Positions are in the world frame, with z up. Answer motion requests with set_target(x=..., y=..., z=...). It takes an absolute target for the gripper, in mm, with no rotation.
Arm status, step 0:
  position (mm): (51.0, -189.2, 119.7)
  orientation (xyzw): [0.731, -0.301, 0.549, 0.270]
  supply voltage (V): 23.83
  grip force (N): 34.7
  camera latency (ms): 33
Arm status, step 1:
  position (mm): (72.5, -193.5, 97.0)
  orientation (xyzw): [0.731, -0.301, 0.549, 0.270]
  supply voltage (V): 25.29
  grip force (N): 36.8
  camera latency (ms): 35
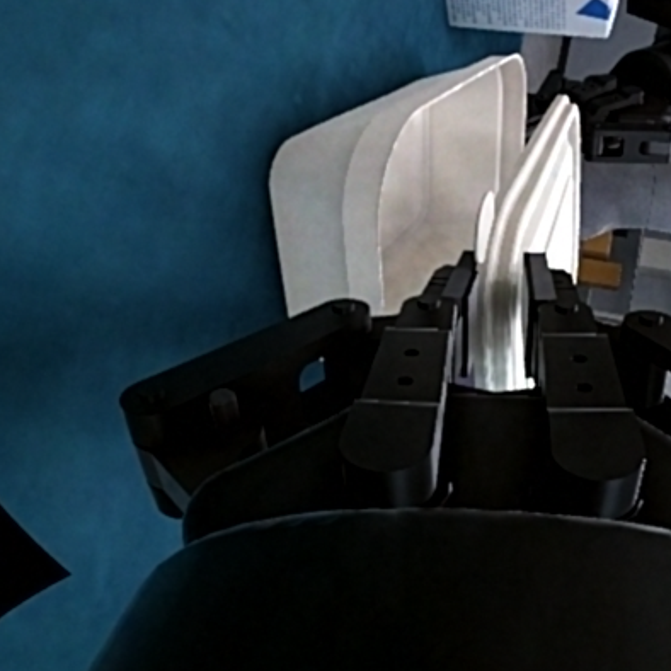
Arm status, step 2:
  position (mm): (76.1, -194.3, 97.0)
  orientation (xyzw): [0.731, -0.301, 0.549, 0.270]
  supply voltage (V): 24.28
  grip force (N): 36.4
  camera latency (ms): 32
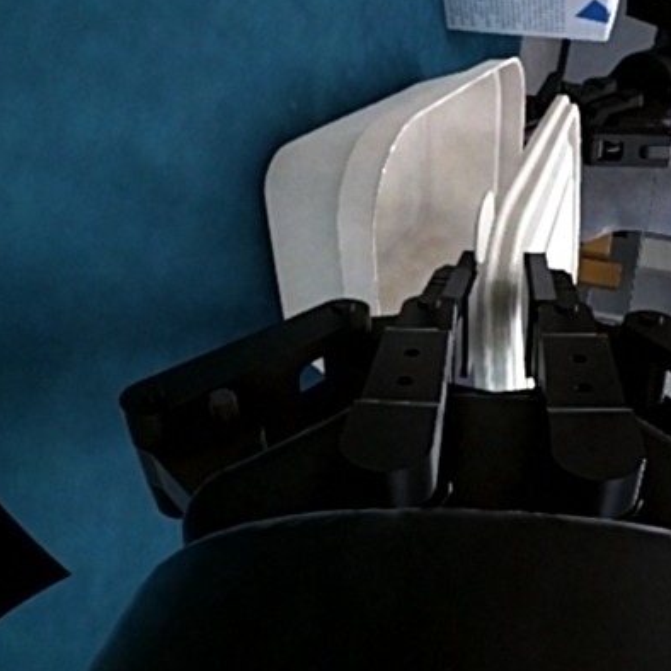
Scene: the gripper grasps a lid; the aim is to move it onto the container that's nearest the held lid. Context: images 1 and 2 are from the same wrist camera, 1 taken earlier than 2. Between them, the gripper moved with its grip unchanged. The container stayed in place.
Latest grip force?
36.4 N
